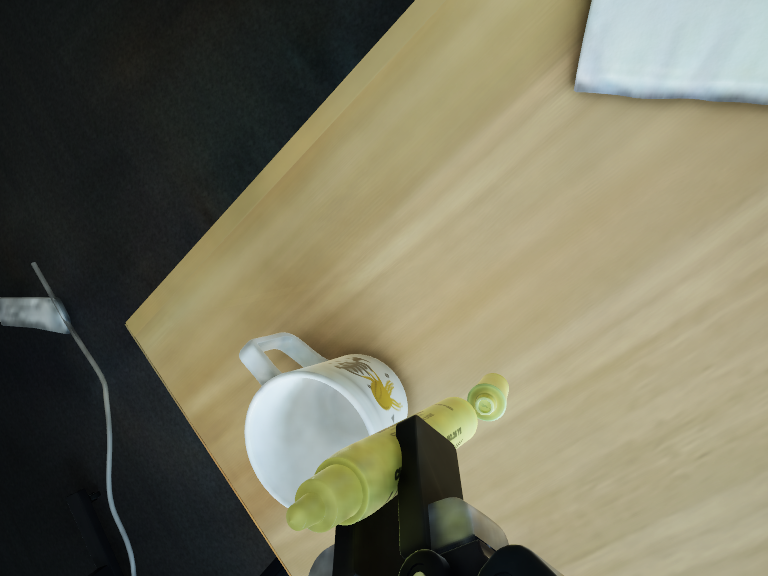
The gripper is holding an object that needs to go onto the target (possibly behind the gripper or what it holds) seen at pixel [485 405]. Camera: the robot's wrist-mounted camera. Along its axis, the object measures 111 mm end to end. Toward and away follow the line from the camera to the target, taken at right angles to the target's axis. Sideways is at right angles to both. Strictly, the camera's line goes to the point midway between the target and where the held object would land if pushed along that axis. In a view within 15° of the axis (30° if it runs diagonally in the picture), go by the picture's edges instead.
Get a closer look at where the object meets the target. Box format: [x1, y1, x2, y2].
[420, 340, 550, 470]
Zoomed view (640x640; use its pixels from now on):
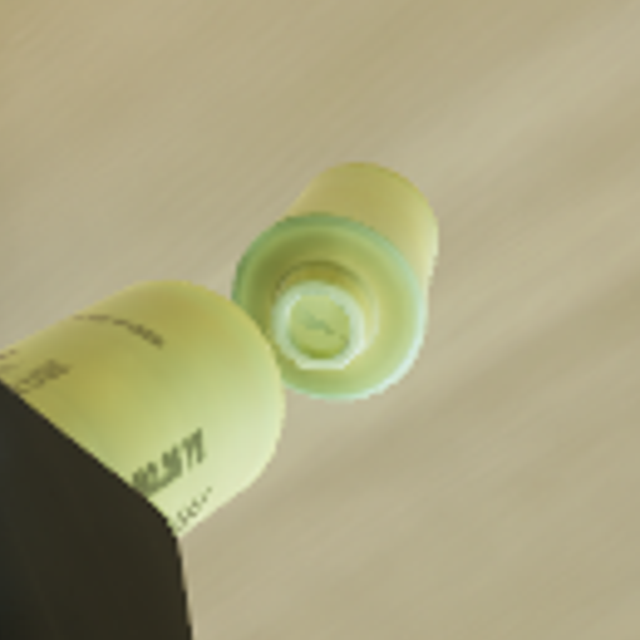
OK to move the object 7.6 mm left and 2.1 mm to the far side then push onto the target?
No. That move goes the wrong way. Tilt the object's back end 9° right and 6° to the far side, pivoting on its leading end. Move the object 7.6 mm right and 2.1 mm to the far side. Then slide it straight on.
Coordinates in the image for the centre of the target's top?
x=320, y=320
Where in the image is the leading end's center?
x=180, y=388
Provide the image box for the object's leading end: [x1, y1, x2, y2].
[76, 277, 288, 500]
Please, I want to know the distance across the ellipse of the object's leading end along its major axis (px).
230 px
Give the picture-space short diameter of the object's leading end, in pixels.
204 px
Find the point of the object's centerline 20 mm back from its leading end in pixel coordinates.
x=99, y=438
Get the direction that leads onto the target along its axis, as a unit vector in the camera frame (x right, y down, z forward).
[0.36, -0.11, 0.93]
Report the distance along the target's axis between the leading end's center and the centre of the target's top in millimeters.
34.0 mm
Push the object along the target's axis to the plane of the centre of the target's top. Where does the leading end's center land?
x=259, y=260
